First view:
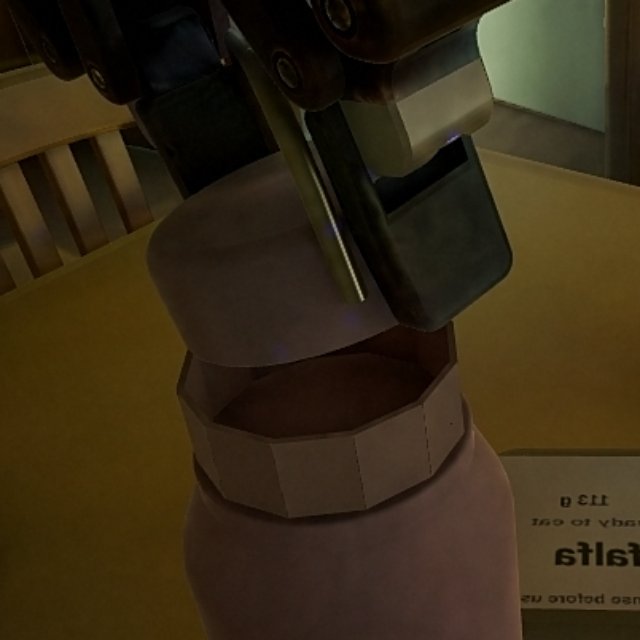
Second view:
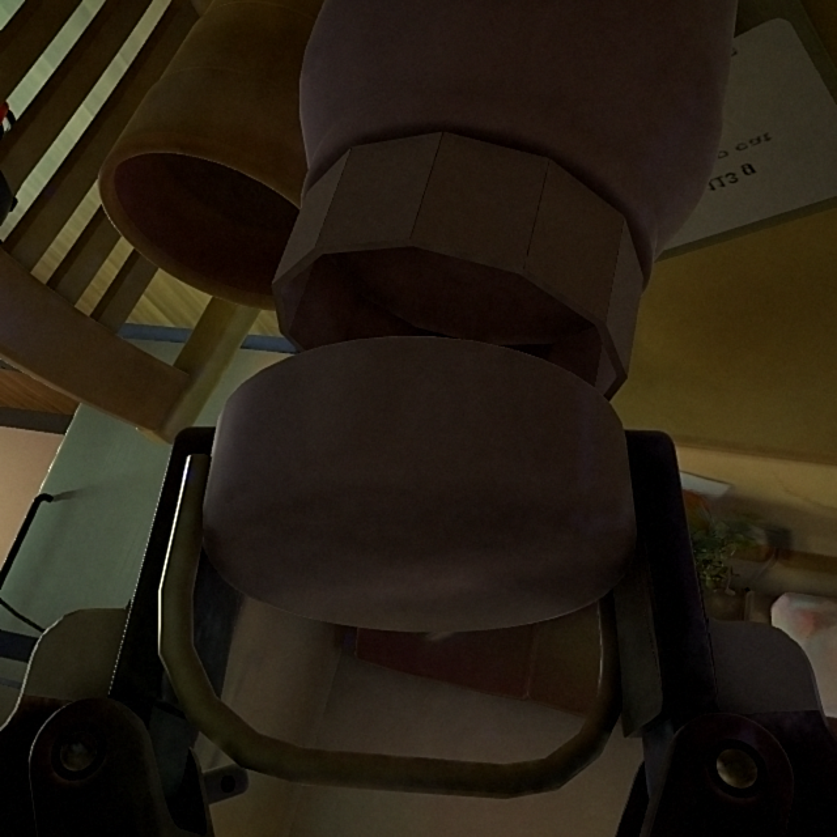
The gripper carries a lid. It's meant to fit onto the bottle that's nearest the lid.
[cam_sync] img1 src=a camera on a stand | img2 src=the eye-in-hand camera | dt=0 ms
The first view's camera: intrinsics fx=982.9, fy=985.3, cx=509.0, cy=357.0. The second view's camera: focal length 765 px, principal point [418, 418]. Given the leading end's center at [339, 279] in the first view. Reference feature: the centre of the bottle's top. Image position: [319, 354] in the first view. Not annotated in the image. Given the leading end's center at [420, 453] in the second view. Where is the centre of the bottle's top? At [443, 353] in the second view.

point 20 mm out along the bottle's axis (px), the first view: [302, 261]
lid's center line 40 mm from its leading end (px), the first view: [252, 68]
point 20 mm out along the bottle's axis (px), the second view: [409, 477]
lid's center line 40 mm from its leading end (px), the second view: [410, 740]
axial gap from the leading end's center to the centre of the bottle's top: 13.7 mm
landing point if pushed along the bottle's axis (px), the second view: [441, 374]
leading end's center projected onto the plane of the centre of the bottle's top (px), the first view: [349, 340]
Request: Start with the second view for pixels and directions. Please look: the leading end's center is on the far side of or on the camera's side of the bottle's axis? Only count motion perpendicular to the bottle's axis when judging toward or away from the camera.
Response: far side
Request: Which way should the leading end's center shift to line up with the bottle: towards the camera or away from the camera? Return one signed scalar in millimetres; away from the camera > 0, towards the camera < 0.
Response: -6.7
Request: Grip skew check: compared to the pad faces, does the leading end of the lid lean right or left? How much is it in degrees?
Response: 0 degrees
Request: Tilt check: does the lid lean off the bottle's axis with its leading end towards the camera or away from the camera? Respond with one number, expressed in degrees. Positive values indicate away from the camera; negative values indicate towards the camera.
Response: 8
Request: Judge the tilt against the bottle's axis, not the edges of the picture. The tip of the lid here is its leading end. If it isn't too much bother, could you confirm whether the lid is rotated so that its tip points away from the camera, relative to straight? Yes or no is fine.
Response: Yes
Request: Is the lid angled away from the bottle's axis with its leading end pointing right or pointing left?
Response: left
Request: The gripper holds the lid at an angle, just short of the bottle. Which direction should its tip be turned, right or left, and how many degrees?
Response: Right, 12 degrees
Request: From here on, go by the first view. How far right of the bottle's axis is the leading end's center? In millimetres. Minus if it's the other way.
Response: 6.0
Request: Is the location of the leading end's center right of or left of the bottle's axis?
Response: right
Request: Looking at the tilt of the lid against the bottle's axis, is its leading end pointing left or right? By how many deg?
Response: right, 12 degrees
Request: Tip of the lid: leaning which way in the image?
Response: Right
